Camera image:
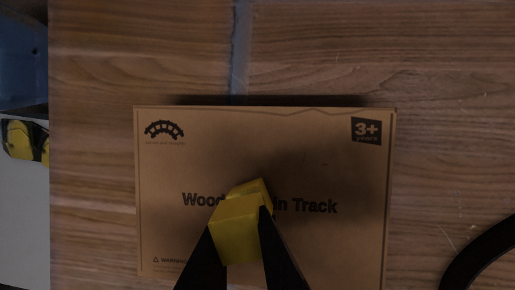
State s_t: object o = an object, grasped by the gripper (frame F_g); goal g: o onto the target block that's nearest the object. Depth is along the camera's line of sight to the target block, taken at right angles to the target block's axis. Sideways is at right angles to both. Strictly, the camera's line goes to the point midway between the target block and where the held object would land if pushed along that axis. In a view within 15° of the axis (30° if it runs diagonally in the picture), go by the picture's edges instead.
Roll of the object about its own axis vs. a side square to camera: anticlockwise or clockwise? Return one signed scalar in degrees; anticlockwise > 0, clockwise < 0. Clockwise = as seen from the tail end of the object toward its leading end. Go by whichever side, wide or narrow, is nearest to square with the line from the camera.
31

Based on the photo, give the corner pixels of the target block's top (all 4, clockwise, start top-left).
[224, 197], [258, 184], [272, 219], [238, 230]

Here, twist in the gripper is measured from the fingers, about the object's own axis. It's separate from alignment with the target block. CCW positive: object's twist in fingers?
-6°

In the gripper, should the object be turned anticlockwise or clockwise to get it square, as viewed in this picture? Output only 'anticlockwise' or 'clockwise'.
anticlockwise

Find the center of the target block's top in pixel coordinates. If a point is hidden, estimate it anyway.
[248, 208]

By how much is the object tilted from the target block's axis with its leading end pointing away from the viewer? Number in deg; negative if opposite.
-9

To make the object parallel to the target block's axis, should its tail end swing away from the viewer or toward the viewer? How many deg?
Toward, 9°

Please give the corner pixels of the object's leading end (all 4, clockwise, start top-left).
[219, 200], [260, 191], [272, 229], [232, 237]

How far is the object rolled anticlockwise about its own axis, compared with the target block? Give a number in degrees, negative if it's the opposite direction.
-7

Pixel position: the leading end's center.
[246, 215]

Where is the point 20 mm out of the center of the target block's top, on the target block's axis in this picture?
[243, 219]

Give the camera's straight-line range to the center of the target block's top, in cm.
17.2 cm

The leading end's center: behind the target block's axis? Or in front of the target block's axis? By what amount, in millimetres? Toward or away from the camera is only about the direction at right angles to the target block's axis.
In front, 4.2 mm

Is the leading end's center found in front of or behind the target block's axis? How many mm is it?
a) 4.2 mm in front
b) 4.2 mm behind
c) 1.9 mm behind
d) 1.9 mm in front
a

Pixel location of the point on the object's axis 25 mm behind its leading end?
[238, 241]

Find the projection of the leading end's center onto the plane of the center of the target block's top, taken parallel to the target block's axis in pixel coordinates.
[251, 202]

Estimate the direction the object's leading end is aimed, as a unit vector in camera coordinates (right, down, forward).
[0.11, -0.24, 0.96]

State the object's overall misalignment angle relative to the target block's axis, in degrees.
9°
